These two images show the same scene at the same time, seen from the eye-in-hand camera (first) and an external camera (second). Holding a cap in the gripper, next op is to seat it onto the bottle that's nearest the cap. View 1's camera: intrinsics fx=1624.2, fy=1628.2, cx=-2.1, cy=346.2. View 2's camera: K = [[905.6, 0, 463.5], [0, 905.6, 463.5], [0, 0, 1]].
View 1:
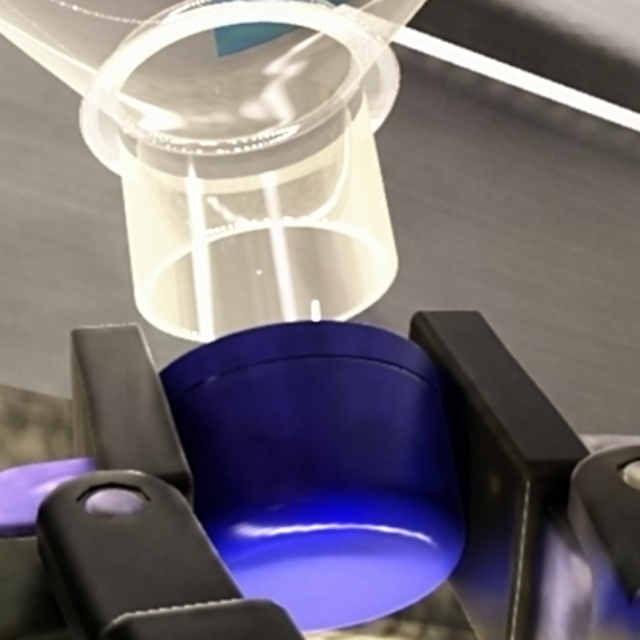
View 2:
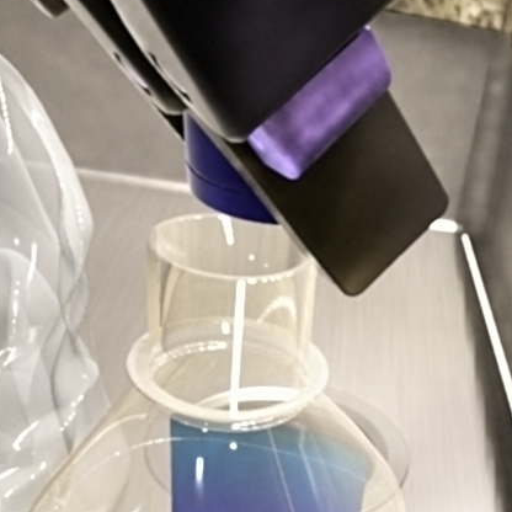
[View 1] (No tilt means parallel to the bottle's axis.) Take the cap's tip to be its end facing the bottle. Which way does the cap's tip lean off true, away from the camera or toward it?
Away
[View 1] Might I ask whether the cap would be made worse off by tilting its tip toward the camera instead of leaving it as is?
No
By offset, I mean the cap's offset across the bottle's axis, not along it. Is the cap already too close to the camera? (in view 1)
No
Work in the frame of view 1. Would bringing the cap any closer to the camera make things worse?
No
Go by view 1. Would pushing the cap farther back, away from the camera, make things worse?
Yes
